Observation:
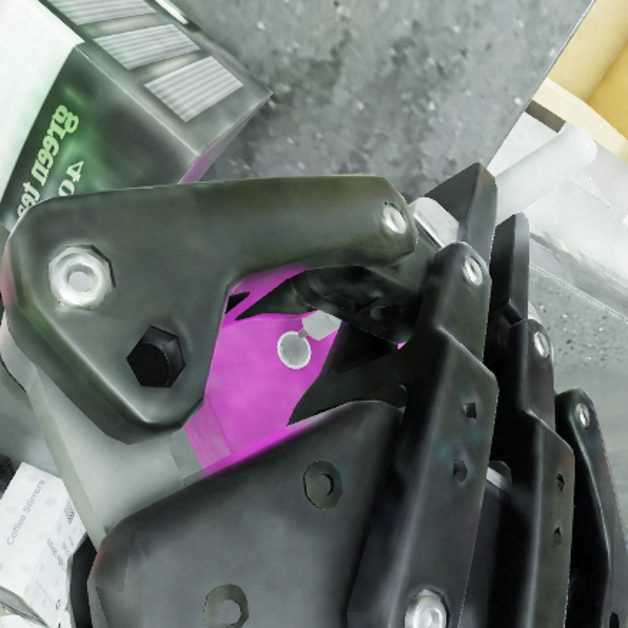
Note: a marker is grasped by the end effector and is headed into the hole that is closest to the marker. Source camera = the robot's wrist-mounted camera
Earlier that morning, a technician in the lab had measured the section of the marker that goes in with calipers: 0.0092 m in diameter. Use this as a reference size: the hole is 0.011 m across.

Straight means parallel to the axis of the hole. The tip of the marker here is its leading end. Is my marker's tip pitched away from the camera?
No.
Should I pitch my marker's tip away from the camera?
Yes.
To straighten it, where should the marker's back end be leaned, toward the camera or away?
It should be leaned toward the camera.
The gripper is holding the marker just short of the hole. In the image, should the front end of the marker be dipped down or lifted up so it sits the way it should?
up
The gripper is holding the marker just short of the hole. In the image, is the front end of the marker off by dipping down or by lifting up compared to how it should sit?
down
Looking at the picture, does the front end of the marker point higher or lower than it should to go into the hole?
lower
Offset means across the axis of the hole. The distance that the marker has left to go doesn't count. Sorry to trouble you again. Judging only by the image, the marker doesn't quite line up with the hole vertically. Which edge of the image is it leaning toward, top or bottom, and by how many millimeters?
Top, 3 mm
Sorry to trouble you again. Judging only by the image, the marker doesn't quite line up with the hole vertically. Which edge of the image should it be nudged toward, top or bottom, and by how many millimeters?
Bottom, 3 mm
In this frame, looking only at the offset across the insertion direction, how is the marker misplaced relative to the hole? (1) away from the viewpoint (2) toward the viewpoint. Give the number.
2
